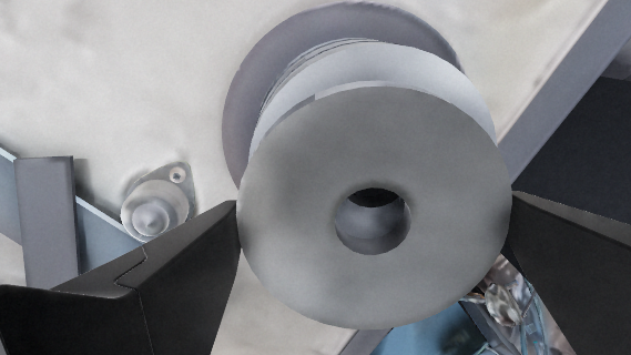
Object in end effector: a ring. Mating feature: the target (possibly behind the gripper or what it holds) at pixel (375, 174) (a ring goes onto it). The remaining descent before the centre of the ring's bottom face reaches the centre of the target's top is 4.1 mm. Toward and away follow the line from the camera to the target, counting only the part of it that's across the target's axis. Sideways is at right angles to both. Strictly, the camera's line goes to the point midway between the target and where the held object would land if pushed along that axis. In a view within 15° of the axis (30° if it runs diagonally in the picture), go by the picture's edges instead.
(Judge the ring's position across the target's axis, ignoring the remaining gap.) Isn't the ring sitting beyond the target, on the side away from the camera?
Yes
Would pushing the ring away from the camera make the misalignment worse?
Yes
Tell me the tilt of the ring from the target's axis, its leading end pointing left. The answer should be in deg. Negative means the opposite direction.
-5
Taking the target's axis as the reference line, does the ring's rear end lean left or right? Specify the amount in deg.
5 degrees left
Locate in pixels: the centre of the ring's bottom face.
(368, 208)
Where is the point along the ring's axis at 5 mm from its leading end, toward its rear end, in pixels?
(371, 216)
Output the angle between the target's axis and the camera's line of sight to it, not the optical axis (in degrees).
26
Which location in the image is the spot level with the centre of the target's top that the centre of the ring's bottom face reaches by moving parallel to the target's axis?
(365, 201)
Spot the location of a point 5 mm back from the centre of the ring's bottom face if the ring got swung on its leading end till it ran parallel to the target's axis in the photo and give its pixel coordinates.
(372, 216)
